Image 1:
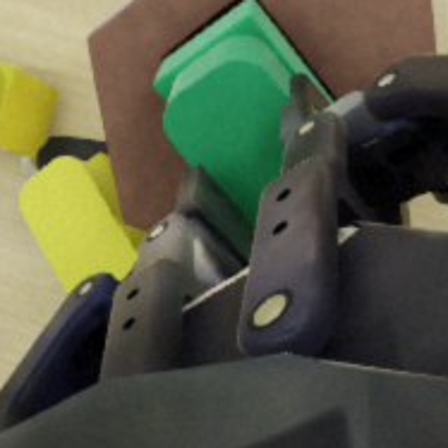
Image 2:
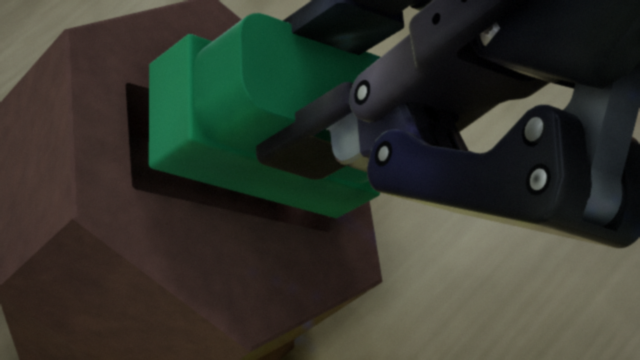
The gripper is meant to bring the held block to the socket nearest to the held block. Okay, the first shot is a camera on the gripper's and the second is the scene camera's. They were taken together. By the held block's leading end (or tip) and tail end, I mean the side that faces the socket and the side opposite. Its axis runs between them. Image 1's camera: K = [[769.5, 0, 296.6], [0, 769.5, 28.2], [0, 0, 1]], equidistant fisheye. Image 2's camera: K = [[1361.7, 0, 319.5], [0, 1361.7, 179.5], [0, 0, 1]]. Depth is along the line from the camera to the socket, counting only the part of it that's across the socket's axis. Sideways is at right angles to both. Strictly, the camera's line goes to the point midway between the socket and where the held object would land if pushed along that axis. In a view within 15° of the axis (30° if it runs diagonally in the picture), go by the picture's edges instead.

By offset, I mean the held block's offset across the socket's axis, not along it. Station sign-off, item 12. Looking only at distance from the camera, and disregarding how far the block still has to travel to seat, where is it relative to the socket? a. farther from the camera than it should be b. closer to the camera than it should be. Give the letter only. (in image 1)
b
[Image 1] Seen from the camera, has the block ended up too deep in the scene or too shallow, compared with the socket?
Too shallow
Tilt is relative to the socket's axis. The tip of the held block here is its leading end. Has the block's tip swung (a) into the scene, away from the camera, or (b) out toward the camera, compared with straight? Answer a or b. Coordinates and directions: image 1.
b
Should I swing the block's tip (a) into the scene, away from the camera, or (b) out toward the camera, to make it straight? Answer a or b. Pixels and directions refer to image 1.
a
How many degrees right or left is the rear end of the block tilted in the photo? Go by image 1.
5° left.
